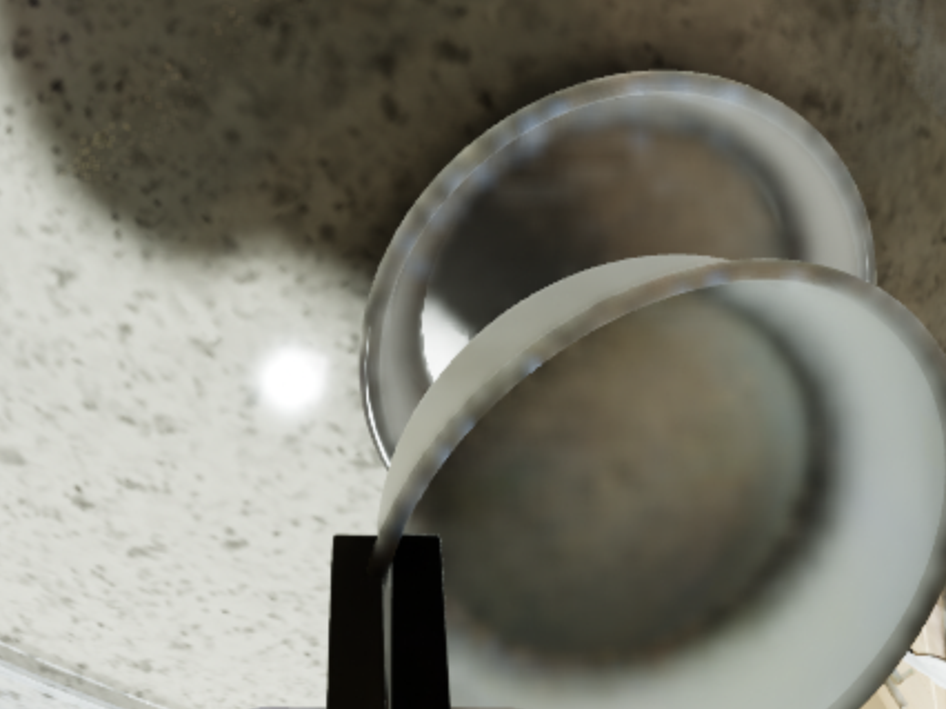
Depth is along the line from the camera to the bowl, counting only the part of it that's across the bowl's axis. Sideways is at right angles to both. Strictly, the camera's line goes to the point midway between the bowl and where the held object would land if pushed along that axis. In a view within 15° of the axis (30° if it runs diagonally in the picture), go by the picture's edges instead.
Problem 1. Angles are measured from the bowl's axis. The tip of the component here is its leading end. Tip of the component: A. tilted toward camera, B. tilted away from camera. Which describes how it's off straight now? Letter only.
B

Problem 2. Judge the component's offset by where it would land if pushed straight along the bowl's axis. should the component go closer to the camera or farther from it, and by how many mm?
closer to the camera, 4 mm

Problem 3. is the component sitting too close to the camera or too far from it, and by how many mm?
too far from the camera, 4 mm

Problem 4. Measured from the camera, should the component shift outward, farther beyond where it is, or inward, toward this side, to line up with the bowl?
Inward

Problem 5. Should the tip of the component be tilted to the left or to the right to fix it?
The tip should be tilted to the right.

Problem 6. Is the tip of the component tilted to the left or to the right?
The tip is tilted to the left.

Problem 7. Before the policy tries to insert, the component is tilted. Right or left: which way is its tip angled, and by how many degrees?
Left, 6.9 degrees

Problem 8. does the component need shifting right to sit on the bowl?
yes

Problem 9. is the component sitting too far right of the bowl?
no
